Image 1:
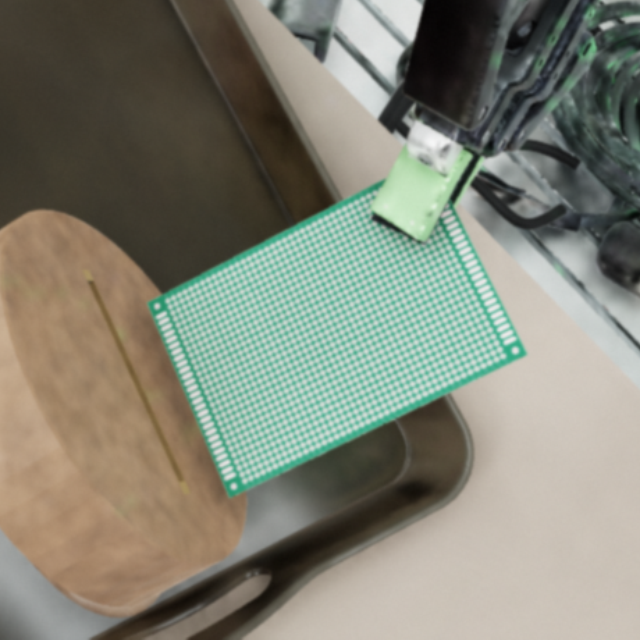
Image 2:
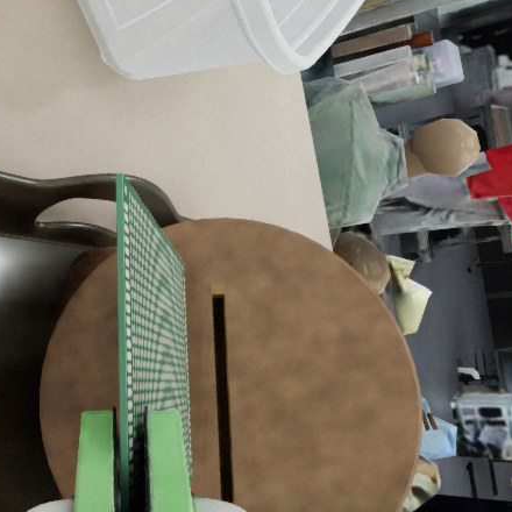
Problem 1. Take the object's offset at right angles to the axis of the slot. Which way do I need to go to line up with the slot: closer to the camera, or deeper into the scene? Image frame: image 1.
Closer to the camera.

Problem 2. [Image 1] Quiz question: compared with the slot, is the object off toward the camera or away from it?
Away from it

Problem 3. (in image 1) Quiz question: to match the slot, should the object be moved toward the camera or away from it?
Toward it

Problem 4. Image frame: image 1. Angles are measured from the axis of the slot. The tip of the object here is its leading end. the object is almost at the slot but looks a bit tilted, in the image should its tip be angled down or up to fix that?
its tip should be angled down.

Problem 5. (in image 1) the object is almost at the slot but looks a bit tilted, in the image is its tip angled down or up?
its tip is angled up.

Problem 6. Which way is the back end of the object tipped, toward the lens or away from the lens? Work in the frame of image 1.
Away from the lens

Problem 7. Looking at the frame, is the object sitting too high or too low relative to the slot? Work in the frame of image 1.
Too low

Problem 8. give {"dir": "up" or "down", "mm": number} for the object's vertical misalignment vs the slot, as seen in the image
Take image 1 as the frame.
{"dir": "down", "mm": 16.1}
